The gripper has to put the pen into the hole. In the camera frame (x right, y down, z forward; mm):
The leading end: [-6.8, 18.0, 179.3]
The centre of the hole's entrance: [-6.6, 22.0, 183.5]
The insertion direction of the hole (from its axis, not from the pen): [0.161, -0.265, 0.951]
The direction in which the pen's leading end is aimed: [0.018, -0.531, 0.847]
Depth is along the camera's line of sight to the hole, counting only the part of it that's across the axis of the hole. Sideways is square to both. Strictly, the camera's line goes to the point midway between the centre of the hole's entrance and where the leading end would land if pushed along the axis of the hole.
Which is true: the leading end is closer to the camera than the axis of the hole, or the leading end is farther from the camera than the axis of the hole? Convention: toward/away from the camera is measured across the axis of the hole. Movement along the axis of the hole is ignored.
Closer
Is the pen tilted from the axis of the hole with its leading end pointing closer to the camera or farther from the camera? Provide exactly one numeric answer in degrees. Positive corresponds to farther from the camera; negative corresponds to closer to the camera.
-11
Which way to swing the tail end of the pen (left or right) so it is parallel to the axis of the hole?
Left
